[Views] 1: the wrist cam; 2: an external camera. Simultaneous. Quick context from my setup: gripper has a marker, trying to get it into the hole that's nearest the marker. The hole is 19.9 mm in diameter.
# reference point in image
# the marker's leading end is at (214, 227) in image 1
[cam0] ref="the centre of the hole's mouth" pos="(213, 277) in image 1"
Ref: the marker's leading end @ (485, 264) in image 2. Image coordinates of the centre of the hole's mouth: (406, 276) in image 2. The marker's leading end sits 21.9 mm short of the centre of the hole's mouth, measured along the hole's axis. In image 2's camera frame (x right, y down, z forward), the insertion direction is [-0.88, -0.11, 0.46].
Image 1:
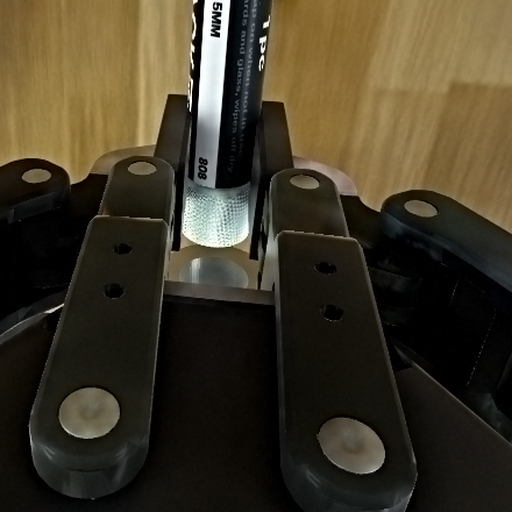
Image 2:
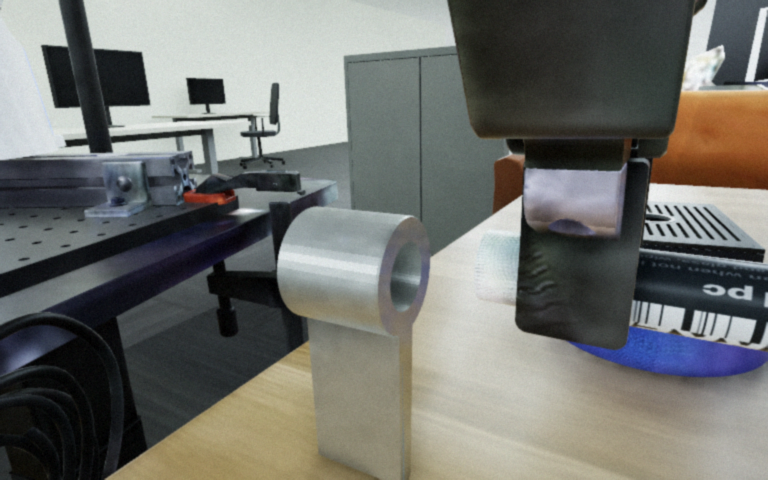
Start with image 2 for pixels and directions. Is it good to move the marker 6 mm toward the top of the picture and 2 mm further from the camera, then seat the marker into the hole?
No. That move goes the wrong way. Move the marker 6 mm toward the bottom of the picture and 2 mm further from the camera. Then push it straight in.
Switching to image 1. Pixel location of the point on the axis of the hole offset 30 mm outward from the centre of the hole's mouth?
(219, 188)
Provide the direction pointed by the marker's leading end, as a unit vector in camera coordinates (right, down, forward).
[-0.01, 0.88, 0.47]
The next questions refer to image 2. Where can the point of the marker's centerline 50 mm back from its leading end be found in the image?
(723, 300)
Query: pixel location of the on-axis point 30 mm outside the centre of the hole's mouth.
(515, 294)
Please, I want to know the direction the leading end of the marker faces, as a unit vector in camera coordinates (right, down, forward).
[-0.87, -0.12, 0.48]
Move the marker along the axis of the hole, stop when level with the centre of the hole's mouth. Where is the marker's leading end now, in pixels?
(407, 253)
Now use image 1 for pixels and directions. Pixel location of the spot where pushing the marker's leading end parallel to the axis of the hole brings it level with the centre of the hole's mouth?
(210, 292)
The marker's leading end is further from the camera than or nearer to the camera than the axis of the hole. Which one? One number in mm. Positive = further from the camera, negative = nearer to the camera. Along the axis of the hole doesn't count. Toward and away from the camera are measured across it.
-7
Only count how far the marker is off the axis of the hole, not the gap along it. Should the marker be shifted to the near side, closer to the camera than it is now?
No
